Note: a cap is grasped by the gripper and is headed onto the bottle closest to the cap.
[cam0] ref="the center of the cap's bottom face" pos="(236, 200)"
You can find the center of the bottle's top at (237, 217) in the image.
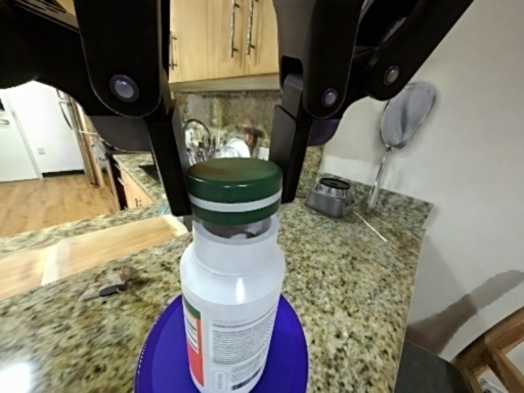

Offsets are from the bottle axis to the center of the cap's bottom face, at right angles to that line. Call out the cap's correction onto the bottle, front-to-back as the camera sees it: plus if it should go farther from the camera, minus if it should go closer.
-1.7 mm
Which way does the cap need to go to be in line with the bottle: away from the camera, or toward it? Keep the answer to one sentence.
It needs to go toward the camera.
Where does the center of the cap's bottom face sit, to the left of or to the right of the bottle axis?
left
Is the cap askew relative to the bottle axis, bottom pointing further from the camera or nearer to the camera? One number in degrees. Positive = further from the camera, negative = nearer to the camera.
0.9
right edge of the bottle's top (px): (279, 219)
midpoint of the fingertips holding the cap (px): (235, 198)
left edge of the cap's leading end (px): (191, 201)
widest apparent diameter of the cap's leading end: 91 px
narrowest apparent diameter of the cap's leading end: 40 px
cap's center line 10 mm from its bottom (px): (235, 178)
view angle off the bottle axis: 59.2 degrees
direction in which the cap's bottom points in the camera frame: [-0.02, 0.91, 0.42]
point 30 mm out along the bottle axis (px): (241, 149)
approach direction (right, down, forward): [-0.11, 0.91, 0.40]
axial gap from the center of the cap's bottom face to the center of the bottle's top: 7.6 mm
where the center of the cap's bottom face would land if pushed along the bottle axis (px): (235, 215)
